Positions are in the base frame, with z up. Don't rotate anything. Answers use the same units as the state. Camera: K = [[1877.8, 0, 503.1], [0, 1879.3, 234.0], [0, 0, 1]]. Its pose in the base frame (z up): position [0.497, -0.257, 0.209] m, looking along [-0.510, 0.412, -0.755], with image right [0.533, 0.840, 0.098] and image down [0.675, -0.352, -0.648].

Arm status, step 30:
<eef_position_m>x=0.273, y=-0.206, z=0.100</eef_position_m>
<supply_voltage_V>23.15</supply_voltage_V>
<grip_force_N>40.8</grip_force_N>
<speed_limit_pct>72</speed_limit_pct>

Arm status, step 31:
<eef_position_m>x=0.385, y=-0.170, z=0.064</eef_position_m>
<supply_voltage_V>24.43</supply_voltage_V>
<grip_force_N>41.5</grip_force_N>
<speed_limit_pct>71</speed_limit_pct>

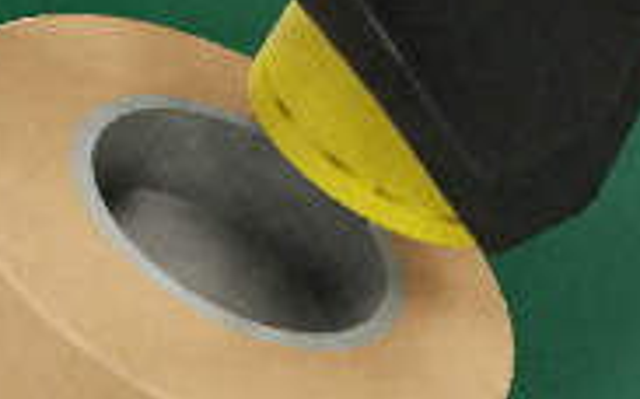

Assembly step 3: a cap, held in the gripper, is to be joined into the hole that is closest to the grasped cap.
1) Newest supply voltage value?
24.43 V
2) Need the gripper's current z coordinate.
0.064 m
